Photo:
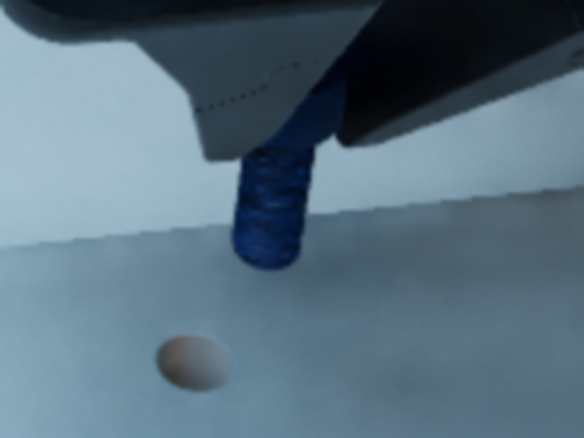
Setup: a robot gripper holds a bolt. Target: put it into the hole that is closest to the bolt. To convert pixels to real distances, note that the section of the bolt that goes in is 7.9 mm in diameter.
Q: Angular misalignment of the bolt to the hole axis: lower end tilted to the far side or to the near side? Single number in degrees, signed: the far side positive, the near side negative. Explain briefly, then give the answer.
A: Lower end at (265, 245)
10 mm back along its center line: (274, 181)
If it were straight, that would be at (275, 181)
The difference has a component of 0.7 px to the near side
At about 5.87 px/mm, that's 0.7 / 5.87 = 0.1 mm
Its top leans asin(0.1 / 10) = 1° that way, so its lower end points to the far side
Answer: 1

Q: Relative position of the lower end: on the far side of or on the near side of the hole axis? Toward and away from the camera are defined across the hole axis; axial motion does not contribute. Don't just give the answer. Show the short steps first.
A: Lower end at (265, 245), hole at (195, 361)
Gap along the axis ≈ 14.4 mm
Pushed straight in, it lands at (251, 334)
Its miss has a component of 36.6 px to the far side
Scale that way ≈ 6.07 px/mm
Offset = 36.6 / 6.07 = 6.0 mm
Answer: far side

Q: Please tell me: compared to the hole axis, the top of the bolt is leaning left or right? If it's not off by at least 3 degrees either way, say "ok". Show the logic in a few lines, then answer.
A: Lower end at (265, 245)
10 mm back along its center line: (274, 181)
If it were straight, that would be at (275, 181)
The difference has a component of 1.3 px left
At about 9.11 px/mm, that's 1.3 / 9.11 = 0.1 mm
Its top leans asin(0.1 / 10) = 1° that way, so its lower end points right
Answer: ok
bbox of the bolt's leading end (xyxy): [230, 222, 300, 270]
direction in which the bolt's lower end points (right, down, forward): [0.03, 0.77, 0.63]
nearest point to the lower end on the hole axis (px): (207, 273)
